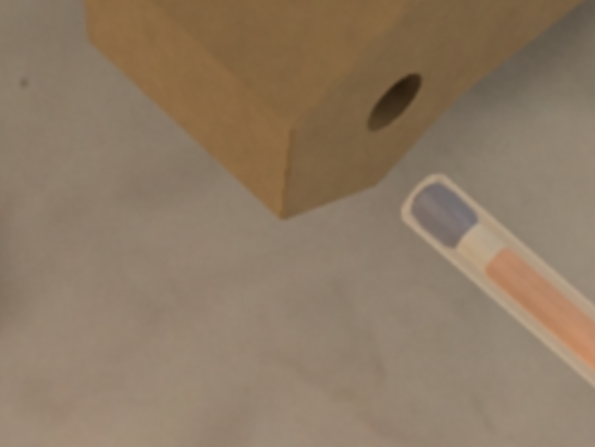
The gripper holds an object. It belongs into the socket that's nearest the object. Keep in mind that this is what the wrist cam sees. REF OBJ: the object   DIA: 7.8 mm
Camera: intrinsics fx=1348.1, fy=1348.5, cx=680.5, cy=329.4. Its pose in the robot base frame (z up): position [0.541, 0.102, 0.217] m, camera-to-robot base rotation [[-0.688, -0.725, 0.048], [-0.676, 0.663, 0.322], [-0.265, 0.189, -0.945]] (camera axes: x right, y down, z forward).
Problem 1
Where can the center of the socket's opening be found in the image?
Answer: (394, 102)
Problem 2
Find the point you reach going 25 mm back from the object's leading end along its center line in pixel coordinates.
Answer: (565, 320)
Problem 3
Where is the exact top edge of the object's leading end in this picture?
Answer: (439, 170)
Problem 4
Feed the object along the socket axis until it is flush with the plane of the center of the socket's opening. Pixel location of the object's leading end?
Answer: (356, 136)
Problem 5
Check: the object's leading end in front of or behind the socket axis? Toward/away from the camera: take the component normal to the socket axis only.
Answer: in front
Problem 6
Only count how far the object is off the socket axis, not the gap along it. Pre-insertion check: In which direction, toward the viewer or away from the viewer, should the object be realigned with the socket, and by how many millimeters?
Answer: Away from the viewer, 1.6 mm
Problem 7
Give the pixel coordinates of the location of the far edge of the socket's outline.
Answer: (403, 111)
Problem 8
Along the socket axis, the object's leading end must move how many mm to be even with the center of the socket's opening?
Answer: 11.1 mm
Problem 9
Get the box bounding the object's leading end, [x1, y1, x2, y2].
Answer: [398, 170, 440, 217]
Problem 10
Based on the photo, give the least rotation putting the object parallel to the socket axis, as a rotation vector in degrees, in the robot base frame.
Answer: [0, 1, -1]
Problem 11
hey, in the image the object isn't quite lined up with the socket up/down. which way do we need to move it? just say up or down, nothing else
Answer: up
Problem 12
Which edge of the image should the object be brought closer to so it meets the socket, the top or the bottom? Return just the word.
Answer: top
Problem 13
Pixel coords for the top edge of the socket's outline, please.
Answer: (420, 74)
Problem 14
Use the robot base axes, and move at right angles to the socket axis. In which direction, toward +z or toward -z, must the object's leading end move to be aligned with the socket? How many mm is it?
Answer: -z, 3.8 mm
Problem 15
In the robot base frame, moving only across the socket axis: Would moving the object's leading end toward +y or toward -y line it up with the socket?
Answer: -y
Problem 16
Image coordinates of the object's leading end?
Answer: (419, 193)
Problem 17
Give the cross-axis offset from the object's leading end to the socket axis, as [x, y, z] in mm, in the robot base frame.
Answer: [0.4, -5.5, -3.8]
